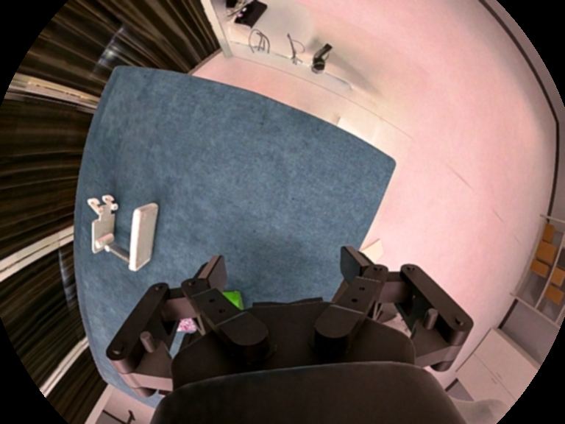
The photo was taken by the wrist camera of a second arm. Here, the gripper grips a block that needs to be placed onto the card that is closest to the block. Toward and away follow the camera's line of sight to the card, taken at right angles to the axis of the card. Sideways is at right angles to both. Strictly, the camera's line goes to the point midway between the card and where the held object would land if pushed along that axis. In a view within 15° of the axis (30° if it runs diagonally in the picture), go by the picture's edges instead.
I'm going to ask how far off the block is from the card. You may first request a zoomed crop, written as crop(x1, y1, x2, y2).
crop(200, 240, 300, 340)
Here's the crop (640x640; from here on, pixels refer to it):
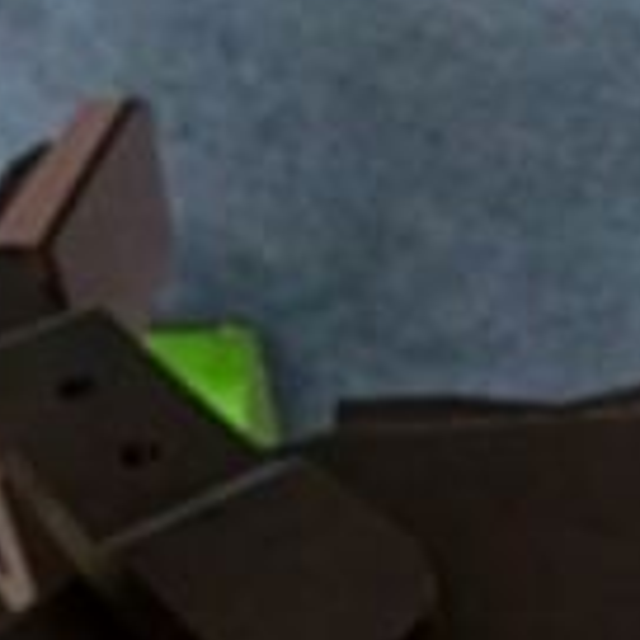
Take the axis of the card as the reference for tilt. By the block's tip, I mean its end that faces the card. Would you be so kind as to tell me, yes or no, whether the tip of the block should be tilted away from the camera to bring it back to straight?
Yes
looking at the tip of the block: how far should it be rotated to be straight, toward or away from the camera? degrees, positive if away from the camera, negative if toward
+5°
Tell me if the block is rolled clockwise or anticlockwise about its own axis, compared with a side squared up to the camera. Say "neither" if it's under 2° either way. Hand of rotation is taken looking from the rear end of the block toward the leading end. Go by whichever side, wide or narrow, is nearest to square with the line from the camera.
Anticlockwise
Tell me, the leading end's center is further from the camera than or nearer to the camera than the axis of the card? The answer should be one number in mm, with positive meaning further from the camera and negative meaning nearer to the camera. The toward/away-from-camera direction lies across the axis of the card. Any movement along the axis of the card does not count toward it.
-19.1
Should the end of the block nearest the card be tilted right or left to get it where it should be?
right
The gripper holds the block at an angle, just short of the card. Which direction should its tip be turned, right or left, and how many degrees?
Right, 4 degrees
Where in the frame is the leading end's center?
(170, 414)
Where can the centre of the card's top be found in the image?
(186, 448)
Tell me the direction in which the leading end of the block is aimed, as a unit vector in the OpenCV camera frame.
[-0.07, -0.31, 0.95]
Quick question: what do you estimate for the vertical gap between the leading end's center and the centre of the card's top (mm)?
10.0 mm
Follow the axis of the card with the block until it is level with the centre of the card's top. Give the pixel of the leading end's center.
(176, 394)
